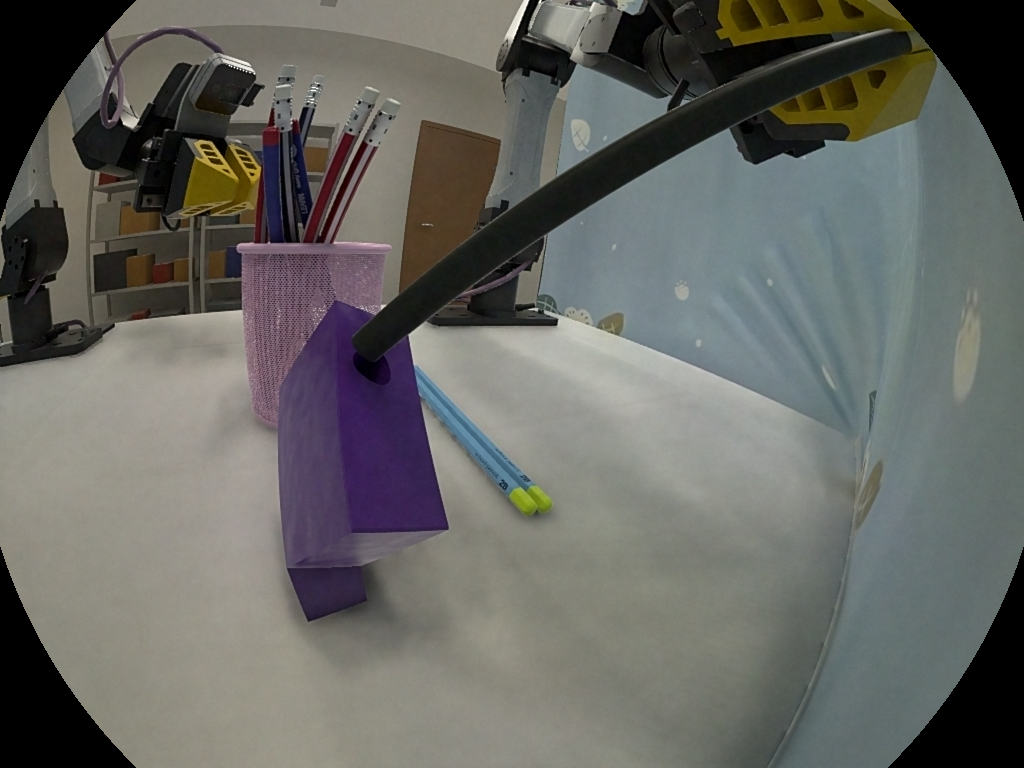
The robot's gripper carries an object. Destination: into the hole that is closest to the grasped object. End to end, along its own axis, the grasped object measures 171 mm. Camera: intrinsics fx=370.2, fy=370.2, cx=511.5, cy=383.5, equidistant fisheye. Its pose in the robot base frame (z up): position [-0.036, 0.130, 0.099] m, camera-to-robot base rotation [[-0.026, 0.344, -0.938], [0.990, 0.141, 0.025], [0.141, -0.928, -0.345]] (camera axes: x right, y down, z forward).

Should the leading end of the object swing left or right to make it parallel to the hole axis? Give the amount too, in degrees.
7° right
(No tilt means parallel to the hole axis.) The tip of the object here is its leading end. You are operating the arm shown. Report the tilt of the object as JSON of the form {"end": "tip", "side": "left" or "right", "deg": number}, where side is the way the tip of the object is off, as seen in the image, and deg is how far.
{"end": "tip", "side": "left", "deg": 7}
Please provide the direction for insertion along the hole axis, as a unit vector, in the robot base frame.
[-0.22, -0.63, -0.74]
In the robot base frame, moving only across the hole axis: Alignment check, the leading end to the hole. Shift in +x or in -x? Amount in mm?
3.1 mm -x
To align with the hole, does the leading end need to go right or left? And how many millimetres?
3.9 mm right
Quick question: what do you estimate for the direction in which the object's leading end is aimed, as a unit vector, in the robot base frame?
[-0.13, -0.72, -0.68]
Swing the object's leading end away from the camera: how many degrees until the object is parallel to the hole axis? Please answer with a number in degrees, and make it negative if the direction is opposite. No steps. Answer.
5
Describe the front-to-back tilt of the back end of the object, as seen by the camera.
Leaning away from the camera
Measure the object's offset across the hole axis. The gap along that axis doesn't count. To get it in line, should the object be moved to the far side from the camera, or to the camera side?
To the far side from the camera, 2.8 mm.
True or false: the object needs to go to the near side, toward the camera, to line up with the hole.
False
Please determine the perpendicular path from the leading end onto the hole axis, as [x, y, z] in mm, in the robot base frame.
[-3.1, 3.2, -1.8]
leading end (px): (365, 346)
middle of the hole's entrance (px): (373, 365)
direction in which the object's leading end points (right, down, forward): [-0.81, 0.48, 0.34]
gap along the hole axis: 4.9 mm
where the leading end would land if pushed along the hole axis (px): (354, 359)
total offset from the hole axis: 4.8 mm
